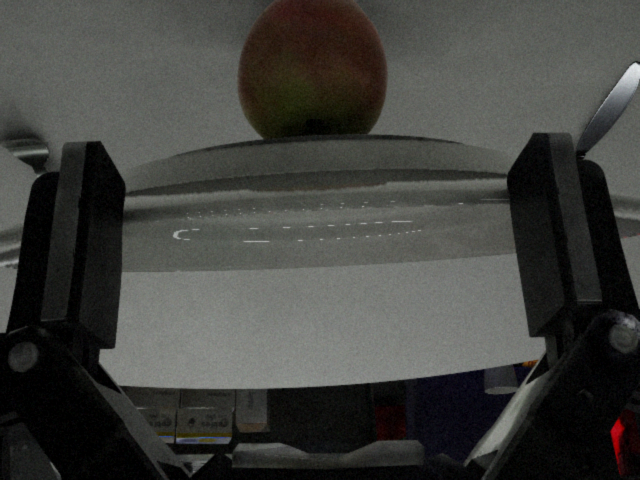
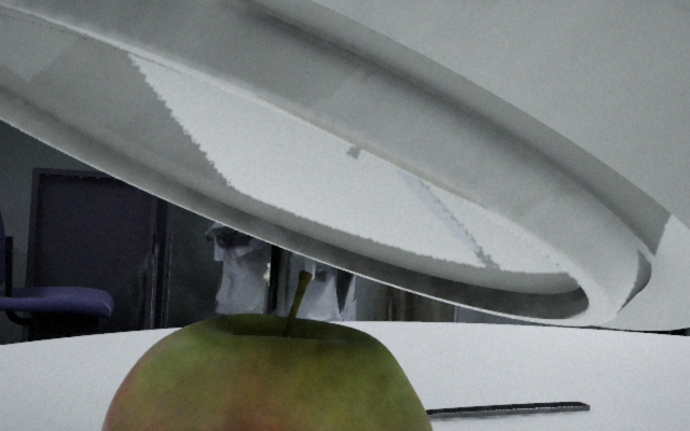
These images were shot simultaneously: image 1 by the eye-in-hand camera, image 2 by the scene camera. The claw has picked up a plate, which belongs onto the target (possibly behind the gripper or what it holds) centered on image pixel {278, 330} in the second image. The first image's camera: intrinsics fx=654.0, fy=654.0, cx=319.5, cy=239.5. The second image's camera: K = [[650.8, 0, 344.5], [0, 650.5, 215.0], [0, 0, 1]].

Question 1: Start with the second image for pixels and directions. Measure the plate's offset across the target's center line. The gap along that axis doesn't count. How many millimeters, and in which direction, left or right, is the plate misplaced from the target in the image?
7 mm, left

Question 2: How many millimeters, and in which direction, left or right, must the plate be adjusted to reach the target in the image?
7 mm, right

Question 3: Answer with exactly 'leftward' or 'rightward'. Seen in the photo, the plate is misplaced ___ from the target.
leftward

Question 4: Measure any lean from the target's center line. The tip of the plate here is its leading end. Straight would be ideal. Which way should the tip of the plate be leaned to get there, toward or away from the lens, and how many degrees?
Away from the lens, 6°

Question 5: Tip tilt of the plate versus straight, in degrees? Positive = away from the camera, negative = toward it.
-6°

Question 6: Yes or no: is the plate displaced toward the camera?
Yes

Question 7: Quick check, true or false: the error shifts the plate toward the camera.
True

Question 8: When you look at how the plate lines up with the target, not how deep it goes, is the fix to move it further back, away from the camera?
Yes

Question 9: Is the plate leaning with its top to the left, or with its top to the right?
Top to the right

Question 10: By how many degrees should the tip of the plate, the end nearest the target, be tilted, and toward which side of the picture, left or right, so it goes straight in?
19° to the right
